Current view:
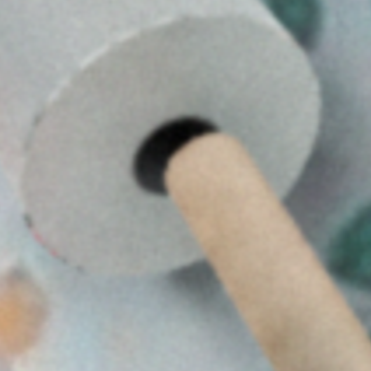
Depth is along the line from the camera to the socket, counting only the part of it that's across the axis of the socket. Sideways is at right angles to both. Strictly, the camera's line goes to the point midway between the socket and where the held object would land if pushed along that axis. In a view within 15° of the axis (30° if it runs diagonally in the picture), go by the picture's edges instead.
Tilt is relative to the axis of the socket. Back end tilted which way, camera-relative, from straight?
Away from the camera.
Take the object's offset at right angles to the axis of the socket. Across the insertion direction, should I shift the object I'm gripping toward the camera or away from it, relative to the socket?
I should shift it away from the camera.
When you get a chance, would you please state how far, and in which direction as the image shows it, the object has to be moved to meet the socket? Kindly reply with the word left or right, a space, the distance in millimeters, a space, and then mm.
left 3.1 mm
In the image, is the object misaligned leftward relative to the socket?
No
